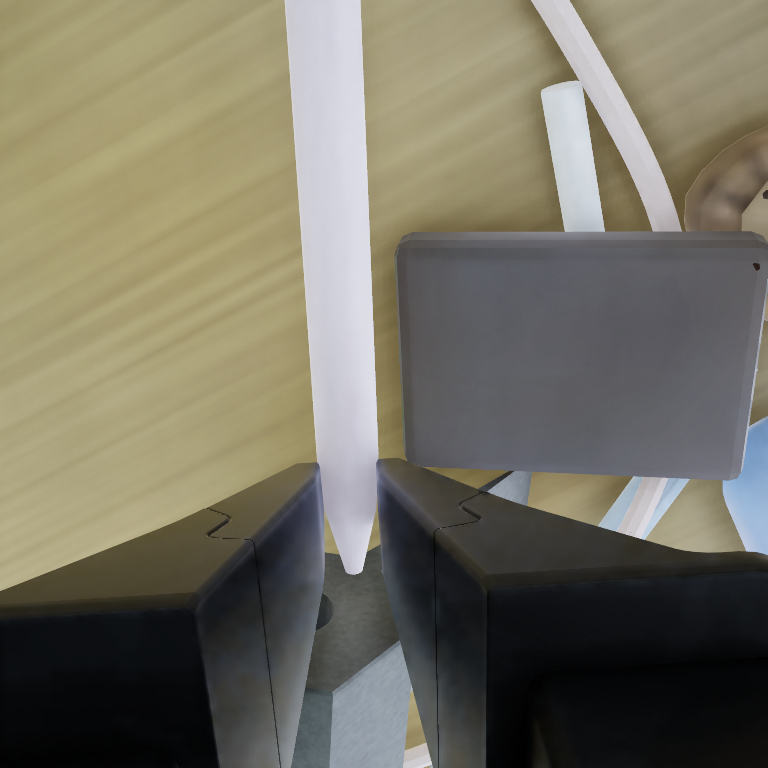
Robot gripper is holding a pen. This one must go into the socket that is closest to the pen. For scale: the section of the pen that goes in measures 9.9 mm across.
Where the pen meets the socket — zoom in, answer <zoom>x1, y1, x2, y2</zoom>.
<zoom>230, 410, 510, 690</zoom>
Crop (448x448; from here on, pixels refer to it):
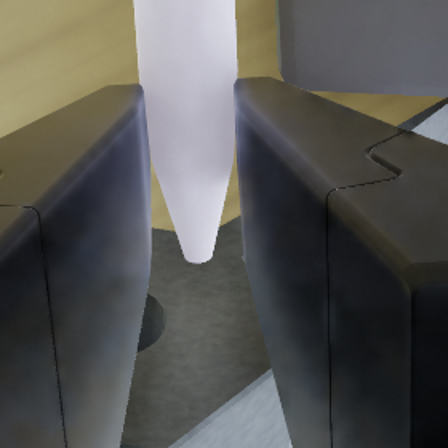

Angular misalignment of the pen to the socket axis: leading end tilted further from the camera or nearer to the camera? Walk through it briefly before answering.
Leading end at (198, 255)
20 mm back along its center line: (189, 90)
If it were straight, that would be at (207, 93)
The difference has a component of 2.9 px further from the camera
At about 4.95 px/mm, that's 2.9 / 4.95 = 0.6 mm
Its tail end leans asin(0.6 / 20) = 2° that way, so its leading end points nearer to the camera
Answer: Nearer

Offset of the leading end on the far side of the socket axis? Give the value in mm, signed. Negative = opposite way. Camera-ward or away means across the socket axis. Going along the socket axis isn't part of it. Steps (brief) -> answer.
Leading end at (198, 255), socket at (109, 319)
Gap along the axis ≈ 8.4 mm
Pushed straight in, it lands at (194, 318)
Its miss has a component of 3.7 px further from the camera
Scale that way ≈ 5.92 px/mm
Offset = 3.7 / 5.92 = 0.6 mm
Answer: 0.6

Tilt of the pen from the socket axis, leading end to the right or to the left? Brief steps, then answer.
Leading end at (198, 255)
20 mm back along its center line: (189, 90)
If it were straight, that would be at (207, 93)
The difference has a component of 17.9 px to the left
At about 9.82 px/mm, that's 17.9 / 9.82 = 1.8 mm
Its tail end leans asin(1.8 / 20) = 5° that way, so its leading end points to the right
Answer: Right

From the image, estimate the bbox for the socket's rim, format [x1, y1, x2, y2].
[53, 284, 165, 357]

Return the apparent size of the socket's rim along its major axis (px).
113

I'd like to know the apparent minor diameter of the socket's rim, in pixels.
73

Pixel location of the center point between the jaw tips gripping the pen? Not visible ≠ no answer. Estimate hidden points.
(201, 112)

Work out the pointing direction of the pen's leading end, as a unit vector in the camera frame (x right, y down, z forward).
[0.03, 0.92, 0.39]
